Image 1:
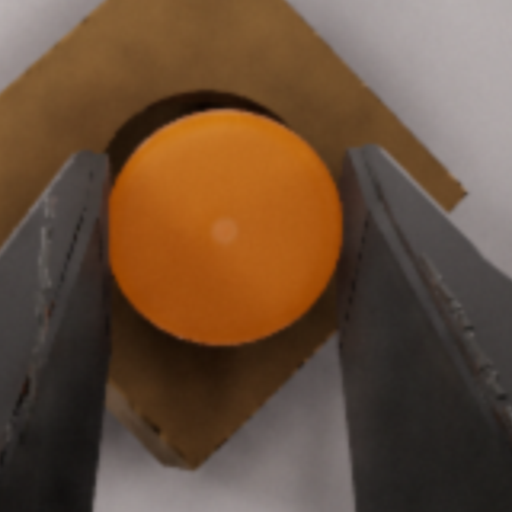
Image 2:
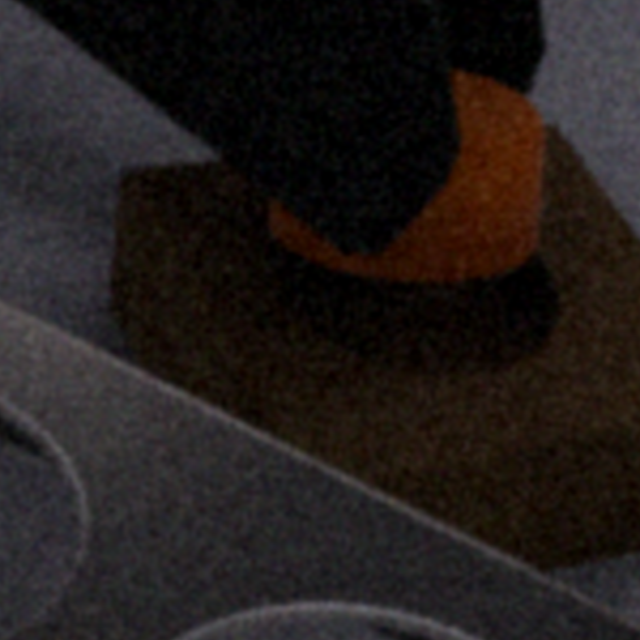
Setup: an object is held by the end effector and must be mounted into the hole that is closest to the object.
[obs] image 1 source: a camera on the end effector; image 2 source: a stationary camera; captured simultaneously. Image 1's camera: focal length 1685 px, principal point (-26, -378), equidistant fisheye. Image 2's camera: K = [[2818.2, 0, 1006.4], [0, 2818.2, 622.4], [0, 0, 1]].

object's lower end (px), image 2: (404, 232)
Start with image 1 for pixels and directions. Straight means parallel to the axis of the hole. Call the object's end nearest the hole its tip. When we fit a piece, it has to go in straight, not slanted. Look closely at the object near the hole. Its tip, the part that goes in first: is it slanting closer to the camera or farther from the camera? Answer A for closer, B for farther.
B
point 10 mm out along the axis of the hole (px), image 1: (235, 195)
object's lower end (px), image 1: (222, 221)
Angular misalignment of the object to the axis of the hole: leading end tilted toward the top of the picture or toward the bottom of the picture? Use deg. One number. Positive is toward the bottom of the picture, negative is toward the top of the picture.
-4
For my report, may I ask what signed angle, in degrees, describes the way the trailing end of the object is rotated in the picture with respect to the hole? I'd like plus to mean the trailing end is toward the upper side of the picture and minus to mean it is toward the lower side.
-4°
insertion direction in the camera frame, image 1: [-0.11, 0.43, 0.90]
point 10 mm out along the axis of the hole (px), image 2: (437, 183)
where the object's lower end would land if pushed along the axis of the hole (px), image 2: (396, 275)
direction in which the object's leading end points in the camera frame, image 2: [-0.15, 0.88, 0.46]
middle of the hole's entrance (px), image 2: (418, 282)
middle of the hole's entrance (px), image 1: (208, 207)
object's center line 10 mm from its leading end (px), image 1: (224, 229)
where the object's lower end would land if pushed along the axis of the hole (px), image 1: (210, 225)
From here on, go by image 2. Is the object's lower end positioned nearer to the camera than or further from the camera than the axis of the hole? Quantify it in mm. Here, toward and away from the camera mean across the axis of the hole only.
0.2 mm further
